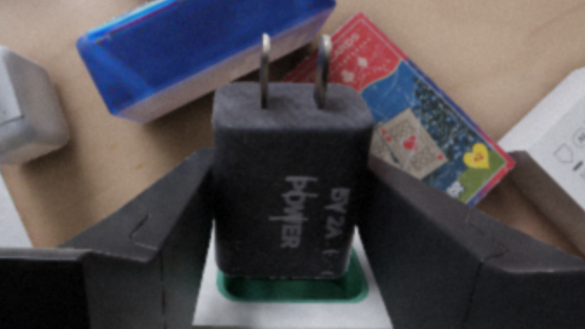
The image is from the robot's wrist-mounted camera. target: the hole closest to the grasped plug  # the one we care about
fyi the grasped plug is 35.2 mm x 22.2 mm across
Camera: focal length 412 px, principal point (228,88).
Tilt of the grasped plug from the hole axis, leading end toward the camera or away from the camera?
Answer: Away
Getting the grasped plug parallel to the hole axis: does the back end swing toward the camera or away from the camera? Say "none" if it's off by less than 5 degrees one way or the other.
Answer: Away
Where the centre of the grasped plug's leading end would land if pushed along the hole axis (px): (278,261)
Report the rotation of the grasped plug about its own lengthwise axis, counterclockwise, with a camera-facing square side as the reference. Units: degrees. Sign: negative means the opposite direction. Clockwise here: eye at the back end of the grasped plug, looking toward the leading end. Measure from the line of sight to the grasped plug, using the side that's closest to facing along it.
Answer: 8.7
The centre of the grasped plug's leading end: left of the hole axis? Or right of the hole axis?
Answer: Left
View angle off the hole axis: 48.8 degrees
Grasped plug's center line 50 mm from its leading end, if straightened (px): (284,73)
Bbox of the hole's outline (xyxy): [222, 237, 362, 300]
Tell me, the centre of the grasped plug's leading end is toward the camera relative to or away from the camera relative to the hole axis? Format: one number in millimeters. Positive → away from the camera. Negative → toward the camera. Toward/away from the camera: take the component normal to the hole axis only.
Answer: 0.9
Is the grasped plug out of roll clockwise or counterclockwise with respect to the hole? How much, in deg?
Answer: Counterclockwise, 0.5 degrees
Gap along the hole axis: 5.3 mm
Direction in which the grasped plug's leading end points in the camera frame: [0.00, 0.89, 0.45]
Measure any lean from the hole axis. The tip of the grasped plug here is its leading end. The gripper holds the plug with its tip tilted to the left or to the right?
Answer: The tip is tilted to the left.
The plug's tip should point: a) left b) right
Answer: b
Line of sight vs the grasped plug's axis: 42.8 degrees
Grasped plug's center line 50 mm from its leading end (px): (291,85)
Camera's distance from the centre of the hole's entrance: 12.6 cm
